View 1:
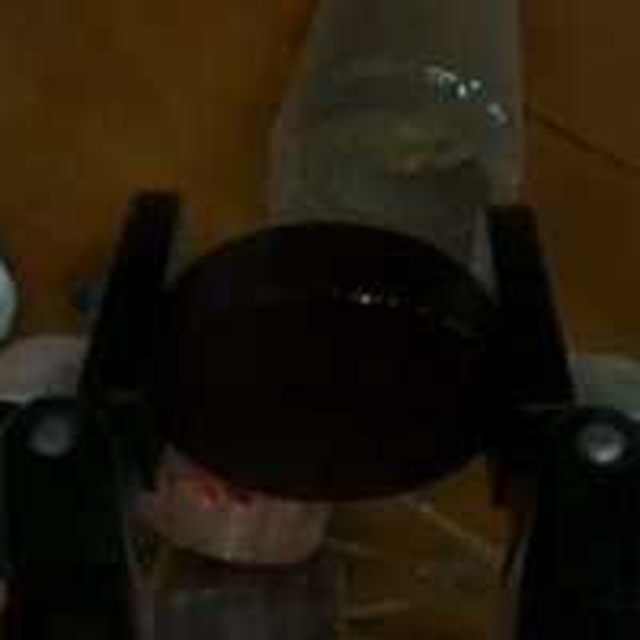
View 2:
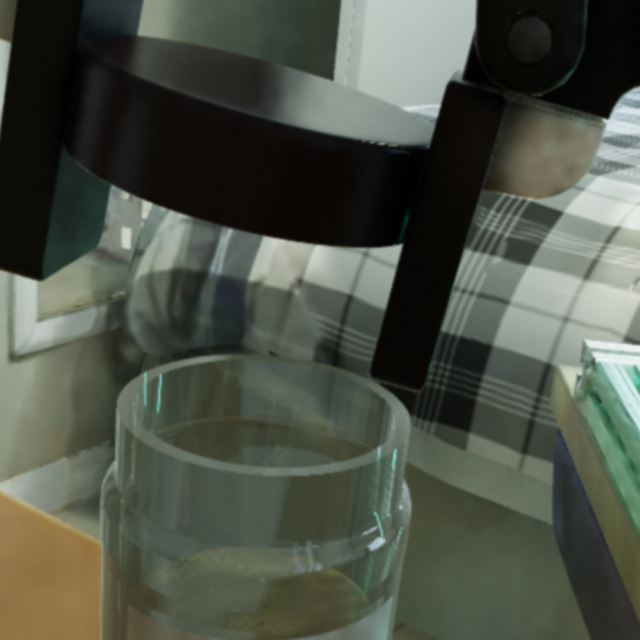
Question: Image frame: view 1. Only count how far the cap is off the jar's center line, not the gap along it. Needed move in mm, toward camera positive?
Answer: -1.6 mm
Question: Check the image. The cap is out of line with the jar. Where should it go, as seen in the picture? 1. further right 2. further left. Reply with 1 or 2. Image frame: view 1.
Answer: 1
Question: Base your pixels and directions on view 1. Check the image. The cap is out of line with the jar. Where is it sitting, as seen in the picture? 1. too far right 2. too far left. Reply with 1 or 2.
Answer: 2
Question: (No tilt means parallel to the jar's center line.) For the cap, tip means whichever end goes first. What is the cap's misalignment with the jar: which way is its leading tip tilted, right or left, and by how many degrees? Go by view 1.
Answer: Left, 8 degrees
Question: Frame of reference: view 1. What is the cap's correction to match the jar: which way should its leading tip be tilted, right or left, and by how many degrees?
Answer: Right, 8 degrees
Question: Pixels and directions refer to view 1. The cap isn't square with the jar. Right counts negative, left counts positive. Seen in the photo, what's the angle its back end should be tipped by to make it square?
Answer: 8°
